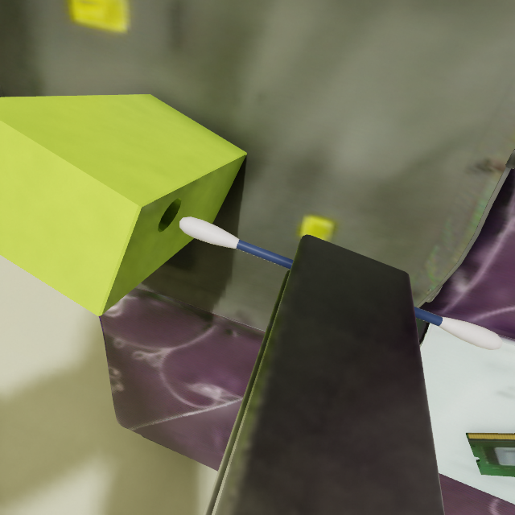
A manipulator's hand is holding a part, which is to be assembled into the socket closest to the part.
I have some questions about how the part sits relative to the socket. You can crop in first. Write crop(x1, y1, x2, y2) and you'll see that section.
crop(120, 120, 310, 310)
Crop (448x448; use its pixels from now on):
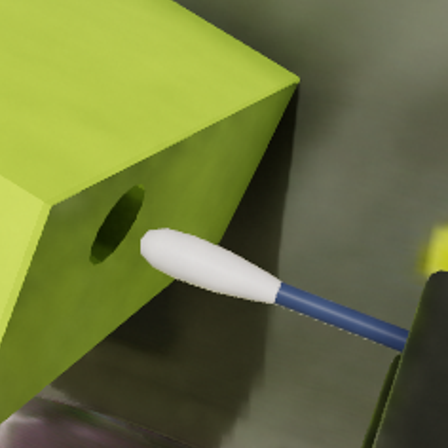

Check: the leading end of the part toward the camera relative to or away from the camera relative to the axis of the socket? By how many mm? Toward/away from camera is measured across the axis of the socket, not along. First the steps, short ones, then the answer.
Leading end at (140, 240), socket at (118, 224)
Gap along the axis ≈ 4.3 mm
Pushed straight in, it lands at (104, 217)
Its miss has a component of 15.3 px toward the camera
Scale that way ≈ 2.79 px/mm
Offset = 15.3 / 2.79 = 5.5 mm
Answer: Toward, 5.5 mm

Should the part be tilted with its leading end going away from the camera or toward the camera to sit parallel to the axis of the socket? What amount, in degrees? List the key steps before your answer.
If it were straight, the part would be seen about 76° from end-on
It's seen about 75° from end-on
Its rear end leans 76 - 75 = 1° toward the camera, so its leading end points away from the camera
Answer: Toward, 1°

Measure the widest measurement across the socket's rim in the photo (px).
94 px

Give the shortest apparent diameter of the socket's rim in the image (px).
27 px

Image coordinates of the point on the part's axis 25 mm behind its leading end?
(371, 328)

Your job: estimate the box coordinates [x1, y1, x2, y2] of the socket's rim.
[90, 184, 144, 264]

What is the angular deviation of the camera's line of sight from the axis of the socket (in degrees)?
74°

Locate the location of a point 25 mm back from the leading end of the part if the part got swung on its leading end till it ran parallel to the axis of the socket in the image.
(350, 369)
